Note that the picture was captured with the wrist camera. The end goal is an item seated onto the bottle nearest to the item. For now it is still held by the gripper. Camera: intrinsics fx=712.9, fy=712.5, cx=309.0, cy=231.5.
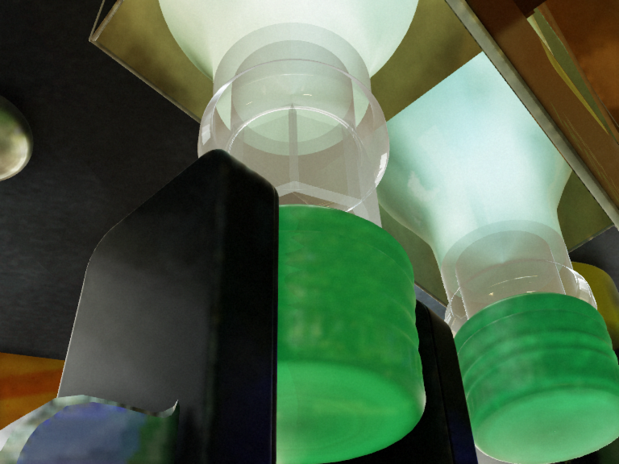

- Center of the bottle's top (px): (296, 248)
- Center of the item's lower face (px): (296, 270)
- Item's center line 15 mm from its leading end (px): (296, 393)
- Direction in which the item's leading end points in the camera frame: [-0.01, -0.77, 0.64]
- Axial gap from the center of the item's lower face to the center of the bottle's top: 3.6 mm
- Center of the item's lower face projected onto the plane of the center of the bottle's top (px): (296, 246)
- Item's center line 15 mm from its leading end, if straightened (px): (300, 385)
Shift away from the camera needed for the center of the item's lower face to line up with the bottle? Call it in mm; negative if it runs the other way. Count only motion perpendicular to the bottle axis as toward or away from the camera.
+0.2
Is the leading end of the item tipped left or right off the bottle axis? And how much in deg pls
Right, 1°
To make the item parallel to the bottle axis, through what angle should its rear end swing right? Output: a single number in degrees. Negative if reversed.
+1
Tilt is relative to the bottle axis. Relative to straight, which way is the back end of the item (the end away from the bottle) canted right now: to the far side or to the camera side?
Far side
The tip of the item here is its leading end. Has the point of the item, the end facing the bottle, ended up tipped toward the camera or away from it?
Toward the camera
